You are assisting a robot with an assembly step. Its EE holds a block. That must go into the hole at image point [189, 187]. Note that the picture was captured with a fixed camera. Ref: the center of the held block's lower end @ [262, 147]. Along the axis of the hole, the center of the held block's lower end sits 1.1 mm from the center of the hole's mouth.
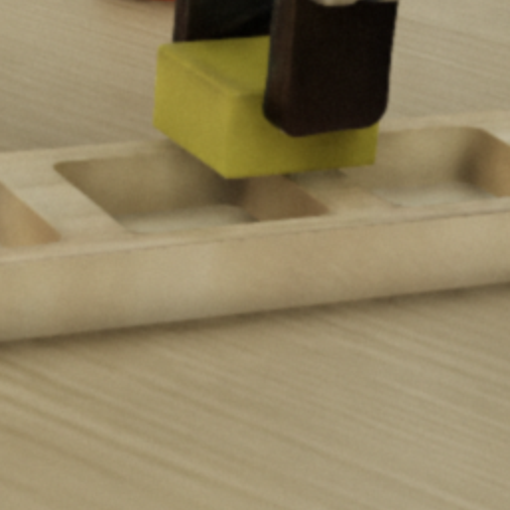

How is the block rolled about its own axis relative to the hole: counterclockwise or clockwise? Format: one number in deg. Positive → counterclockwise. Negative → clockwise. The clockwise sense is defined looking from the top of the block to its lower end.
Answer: 1

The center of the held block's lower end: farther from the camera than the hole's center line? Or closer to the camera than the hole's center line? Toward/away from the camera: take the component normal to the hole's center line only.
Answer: Farther

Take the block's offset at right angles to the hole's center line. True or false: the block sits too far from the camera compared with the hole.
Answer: True

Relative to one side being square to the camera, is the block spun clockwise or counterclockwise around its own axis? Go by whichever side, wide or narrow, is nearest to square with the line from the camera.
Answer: Counterclockwise
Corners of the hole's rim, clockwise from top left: [45, 161], [240, 144], [339, 213], [133, 234]
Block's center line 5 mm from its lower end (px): [264, 121]
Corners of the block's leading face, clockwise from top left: [150, 127], [296, 115], [377, 166], [225, 181]
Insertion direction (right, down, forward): [-0.05, 0.94, 0.34]
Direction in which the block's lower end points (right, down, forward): [-0.06, 0.94, 0.34]
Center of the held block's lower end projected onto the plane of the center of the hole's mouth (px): [261, 152]
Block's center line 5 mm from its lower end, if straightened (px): [264, 121]
